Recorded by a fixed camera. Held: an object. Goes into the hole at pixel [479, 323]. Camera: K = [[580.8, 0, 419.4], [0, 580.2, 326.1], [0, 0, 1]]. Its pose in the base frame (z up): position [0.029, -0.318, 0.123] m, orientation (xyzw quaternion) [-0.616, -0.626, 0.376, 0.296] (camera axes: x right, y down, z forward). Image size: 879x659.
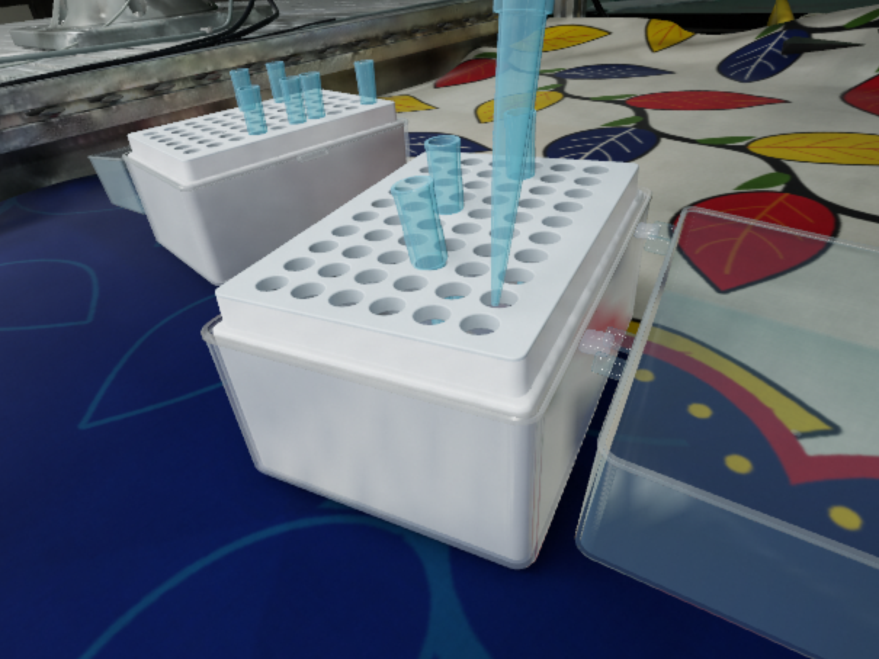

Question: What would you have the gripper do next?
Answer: Tilt the object's rear end 5.8 degrees left, pivoting on its bottom. Move the object 3.2 mm left and 4.4 mm closer to the camera. Then push it straight in.

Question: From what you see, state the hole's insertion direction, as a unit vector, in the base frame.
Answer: [0.00, 0.00, -1.00]

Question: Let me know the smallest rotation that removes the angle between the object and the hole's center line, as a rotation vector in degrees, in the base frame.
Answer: [6, -1, 0]

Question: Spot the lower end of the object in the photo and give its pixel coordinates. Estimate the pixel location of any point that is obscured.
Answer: (495, 304)

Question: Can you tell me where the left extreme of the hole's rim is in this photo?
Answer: (459, 324)

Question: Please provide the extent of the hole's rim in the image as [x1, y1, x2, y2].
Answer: [459, 312, 499, 334]

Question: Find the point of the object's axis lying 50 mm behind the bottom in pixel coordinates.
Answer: (521, 27)

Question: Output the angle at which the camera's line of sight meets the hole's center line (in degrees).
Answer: 57.1 degrees

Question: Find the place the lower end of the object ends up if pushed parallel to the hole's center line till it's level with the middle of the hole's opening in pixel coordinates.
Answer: (495, 310)
